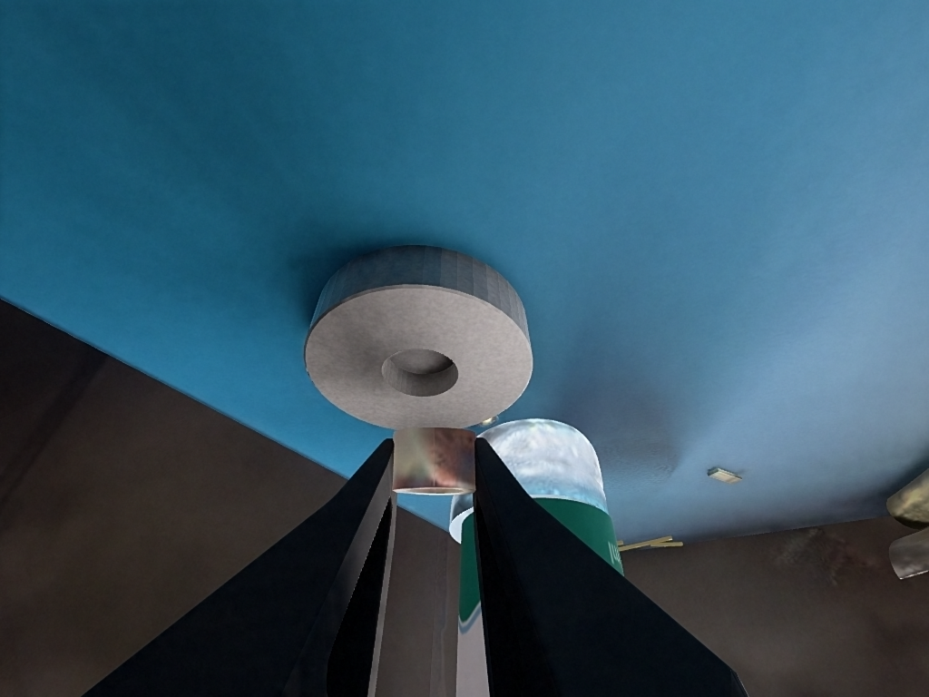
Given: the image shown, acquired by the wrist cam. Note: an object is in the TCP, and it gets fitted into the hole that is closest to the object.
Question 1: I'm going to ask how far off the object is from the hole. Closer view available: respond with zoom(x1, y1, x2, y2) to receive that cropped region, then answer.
zoom(290, 300, 520, 530)
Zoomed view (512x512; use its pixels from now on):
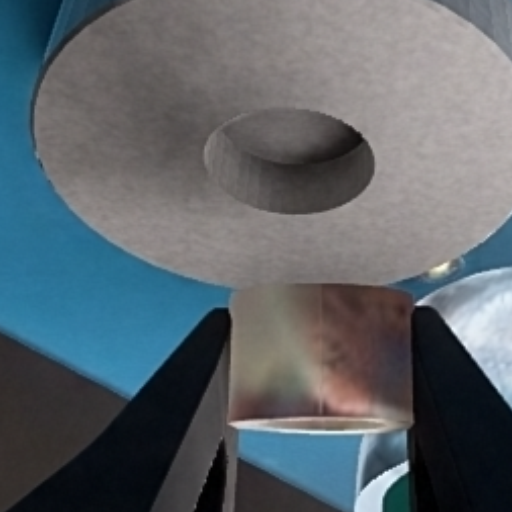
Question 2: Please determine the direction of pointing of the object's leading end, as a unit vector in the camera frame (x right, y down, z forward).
[-0.01, -0.94, 0.34]
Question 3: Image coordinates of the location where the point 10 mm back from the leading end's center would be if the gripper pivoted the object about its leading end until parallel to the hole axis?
(319, 375)
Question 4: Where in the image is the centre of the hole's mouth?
(289, 164)
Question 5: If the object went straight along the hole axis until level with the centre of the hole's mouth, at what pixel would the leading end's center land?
(327, 168)
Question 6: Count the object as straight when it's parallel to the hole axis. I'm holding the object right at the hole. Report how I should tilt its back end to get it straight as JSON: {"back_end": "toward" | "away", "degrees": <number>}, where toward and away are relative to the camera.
{"back_end": "toward", "degrees": 22}
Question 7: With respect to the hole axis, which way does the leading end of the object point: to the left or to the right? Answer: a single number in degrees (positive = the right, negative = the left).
-2
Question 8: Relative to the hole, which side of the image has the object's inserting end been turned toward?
Left
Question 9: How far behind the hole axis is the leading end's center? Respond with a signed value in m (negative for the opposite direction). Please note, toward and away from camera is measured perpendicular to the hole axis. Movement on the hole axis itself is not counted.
+0.0004
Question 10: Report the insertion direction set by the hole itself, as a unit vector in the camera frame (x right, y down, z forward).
[-0.01, -0.74, 0.67]
